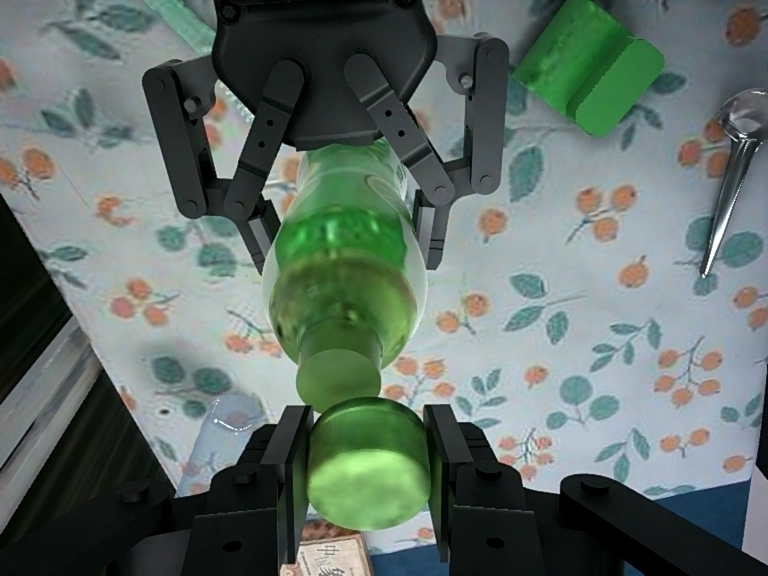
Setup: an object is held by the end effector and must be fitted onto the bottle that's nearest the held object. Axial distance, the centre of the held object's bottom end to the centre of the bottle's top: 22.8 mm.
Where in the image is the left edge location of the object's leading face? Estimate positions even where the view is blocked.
(310, 438)

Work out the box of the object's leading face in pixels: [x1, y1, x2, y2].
[310, 396, 427, 479]

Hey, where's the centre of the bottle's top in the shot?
(338, 384)

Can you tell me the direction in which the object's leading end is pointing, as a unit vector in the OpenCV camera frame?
[-0.02, -0.52, 0.85]

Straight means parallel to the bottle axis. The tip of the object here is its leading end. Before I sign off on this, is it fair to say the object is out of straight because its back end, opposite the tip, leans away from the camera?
Yes

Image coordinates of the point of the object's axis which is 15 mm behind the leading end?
(368, 487)

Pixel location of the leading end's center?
(368, 439)

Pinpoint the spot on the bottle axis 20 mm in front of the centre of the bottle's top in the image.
(335, 432)

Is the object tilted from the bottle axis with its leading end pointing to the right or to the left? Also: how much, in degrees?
0°

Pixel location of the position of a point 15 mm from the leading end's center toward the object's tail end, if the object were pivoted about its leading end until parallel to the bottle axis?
(368, 485)

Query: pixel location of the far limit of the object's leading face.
(366, 479)
